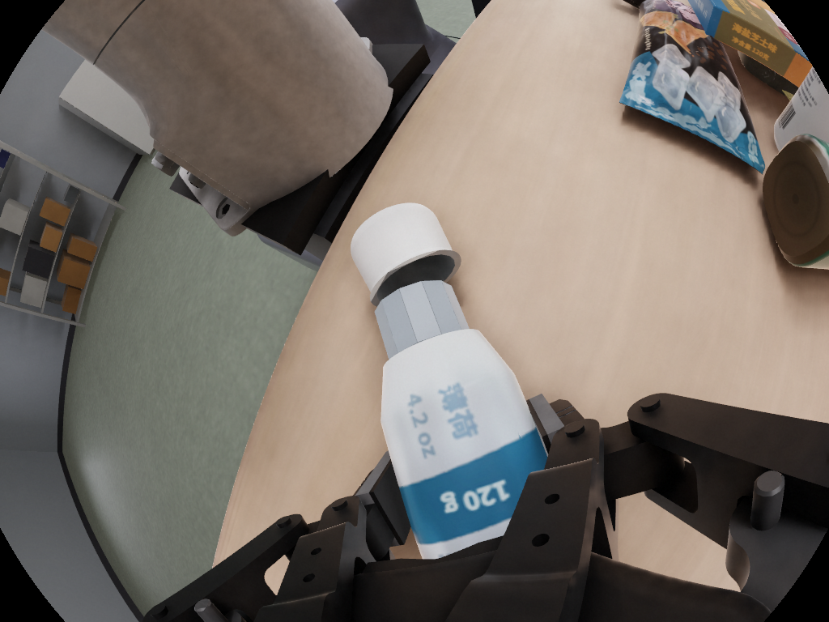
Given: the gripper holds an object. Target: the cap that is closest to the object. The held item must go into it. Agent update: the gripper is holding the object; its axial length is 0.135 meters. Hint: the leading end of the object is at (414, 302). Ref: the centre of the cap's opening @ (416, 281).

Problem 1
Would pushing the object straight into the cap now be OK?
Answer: No. Tilt the object's tail end 5.6° to the right and 5.4° further from the camera, pivoting on its leading end. Move the object 4.8 mm to the right and 3.2 mm nearer to the camera. Then slide it straight in.
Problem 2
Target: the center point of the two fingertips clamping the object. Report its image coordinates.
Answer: (472, 451)
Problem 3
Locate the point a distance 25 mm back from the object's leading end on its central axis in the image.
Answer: (434, 360)
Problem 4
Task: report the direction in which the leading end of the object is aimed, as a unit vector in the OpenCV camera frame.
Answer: [-0.31, -0.86, 0.41]
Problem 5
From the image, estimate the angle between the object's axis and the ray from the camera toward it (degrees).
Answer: 64.6°
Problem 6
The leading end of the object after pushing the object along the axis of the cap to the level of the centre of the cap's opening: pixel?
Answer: (407, 289)
